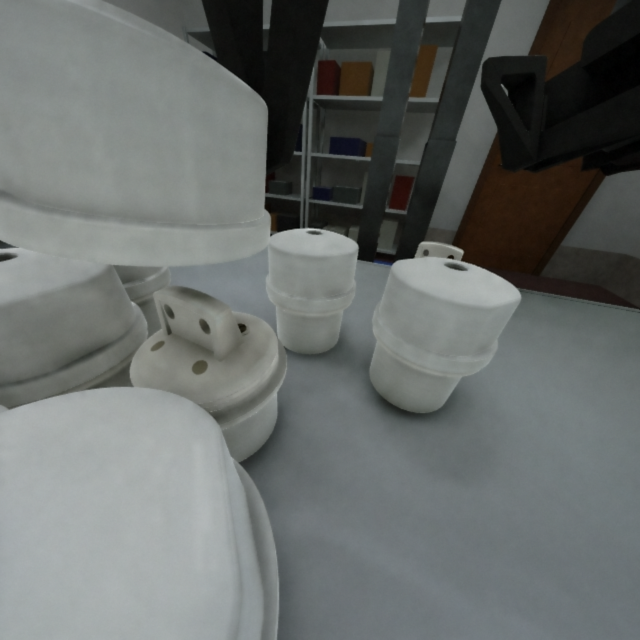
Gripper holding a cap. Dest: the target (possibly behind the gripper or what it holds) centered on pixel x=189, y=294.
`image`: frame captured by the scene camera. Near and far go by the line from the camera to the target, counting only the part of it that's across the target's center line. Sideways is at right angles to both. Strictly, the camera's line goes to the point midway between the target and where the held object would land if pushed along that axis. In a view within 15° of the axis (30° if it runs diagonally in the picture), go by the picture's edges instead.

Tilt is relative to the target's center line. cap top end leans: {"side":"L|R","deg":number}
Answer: {"side":"R","deg":6.4}

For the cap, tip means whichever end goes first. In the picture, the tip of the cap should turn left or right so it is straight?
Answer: right

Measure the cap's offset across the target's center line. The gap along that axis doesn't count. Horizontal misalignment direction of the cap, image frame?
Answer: left

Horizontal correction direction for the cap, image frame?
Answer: right

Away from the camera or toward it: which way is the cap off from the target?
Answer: away

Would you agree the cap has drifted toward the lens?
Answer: No

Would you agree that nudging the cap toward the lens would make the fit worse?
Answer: No
